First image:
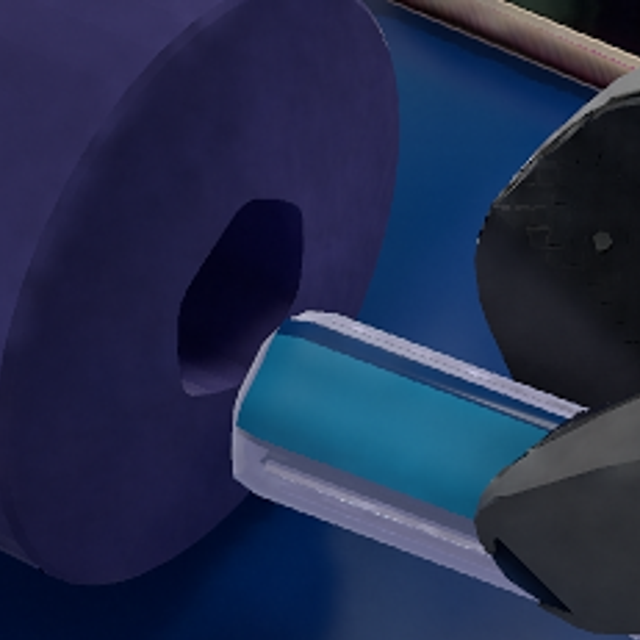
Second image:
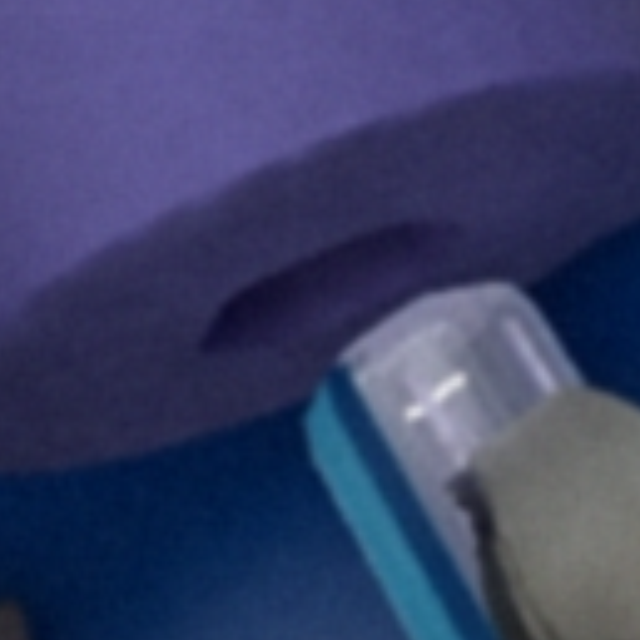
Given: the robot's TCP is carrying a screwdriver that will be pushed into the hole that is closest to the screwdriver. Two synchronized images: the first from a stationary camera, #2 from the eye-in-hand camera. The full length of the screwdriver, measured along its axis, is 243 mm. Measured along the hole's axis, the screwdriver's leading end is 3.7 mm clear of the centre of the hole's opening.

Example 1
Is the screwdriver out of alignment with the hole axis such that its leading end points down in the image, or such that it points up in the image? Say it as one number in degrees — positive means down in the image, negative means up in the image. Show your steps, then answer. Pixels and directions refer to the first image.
Leading end at (258, 387)
20 mm back along its center line: (419, 448)
If it were straight, that would be at (409, 458)
The difference has a component of 12.4 px up in the image
At about 8.76 px/mm, that's 12.4 / 8.76 = 1.4 mm
Its rear end leans asin(1.4 / 20) = 4° that way, so its leading end points down in the image
Final answer: 4
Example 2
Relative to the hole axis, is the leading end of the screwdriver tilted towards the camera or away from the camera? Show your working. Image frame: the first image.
If it were straight, the screwdriver would be seen about 66° from end-on
It's seen about 74° from end-on
Its rear end leans 74 - 66 = 8° away from the camera, so its leading end points towards the camera
Final answer: towards
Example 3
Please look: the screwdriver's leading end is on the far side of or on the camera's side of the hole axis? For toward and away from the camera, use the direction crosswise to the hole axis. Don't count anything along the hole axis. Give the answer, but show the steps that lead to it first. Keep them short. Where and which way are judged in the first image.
The first image: leading end at (258, 387), hole at (245, 298)
The second image: leading end at (398, 333), hole at (334, 287)
Let g be the gap along the axis, d the offset away from the first image's camera, and s the offset downward in the first image
s ≈ 8.7 mm
In the first image it looks 5.5 mm out along the axis: 0.9 g + 0.44 d - 0.02 s = 5.5
In the second image it looks 3.8 mm across the axis (right is positive): 0.99 d - 0.17 s = 3.8
Solving: g = 3.7 mm, d = 5.3 mm
Final answer: far side
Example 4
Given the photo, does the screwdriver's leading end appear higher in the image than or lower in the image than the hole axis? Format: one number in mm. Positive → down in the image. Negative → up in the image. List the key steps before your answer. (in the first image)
Leading end at (258, 387), hole at (245, 298)
Gap along the axis ≈ 3.7 mm
Pushed straight in, it lands at (231, 375)
Its miss has a component of 75.8 px down in the image
Scale that way ≈ 8.76 px/mm
Offset = 75.8 / 8.76 = 8.7 mm
Final answer: 8.7
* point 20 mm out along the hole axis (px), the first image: (401, 369)
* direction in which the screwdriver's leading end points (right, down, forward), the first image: [-0.94, -0.35, 0.01]
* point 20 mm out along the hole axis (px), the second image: (420, 512)
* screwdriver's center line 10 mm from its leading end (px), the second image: (454, 430)
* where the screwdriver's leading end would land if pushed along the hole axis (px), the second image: (383, 295)
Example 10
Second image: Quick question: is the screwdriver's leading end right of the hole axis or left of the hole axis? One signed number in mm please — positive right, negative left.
3.7
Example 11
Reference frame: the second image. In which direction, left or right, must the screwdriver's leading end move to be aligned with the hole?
left
